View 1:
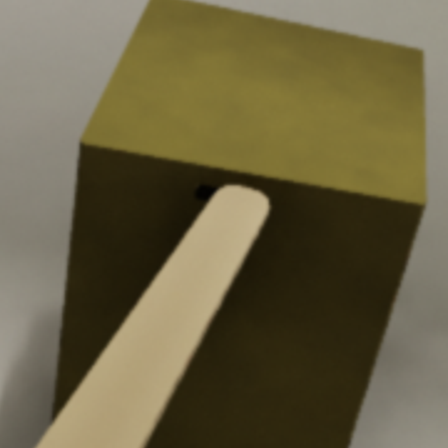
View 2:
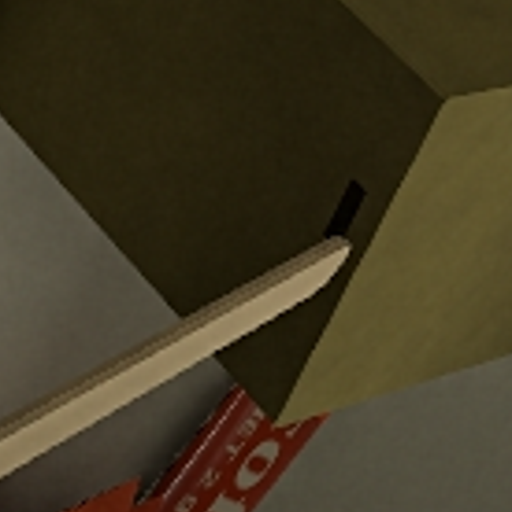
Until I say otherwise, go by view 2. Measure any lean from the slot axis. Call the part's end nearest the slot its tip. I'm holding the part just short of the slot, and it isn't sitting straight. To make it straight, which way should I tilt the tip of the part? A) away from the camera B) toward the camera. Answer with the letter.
B
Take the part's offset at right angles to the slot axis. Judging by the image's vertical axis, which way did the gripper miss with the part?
Down
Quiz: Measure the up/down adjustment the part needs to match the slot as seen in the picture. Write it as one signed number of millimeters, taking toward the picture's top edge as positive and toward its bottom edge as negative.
+3.6 mm
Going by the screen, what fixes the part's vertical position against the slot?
Bring it higher
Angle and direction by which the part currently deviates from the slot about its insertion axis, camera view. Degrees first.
4° clockwise
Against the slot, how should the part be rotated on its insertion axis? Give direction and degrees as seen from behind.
Anticlockwise 4°
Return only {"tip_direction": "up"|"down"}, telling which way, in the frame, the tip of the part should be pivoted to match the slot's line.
{"tip_direction": "down"}
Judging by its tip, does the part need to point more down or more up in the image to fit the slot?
down
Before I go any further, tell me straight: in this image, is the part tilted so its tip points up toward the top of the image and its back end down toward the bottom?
Yes
